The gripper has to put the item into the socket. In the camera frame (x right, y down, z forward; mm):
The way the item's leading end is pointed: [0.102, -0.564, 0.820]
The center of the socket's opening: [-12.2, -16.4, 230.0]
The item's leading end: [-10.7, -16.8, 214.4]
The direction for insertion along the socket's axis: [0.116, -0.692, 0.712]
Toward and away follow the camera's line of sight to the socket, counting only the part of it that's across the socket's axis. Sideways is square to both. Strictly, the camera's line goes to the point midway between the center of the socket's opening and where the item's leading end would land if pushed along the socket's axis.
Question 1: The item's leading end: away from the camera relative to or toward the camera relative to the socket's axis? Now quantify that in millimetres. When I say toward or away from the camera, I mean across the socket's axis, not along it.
11.5 mm toward

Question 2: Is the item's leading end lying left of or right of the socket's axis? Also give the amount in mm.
0.3 mm right

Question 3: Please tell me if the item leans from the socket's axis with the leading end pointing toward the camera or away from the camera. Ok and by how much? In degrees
10° away
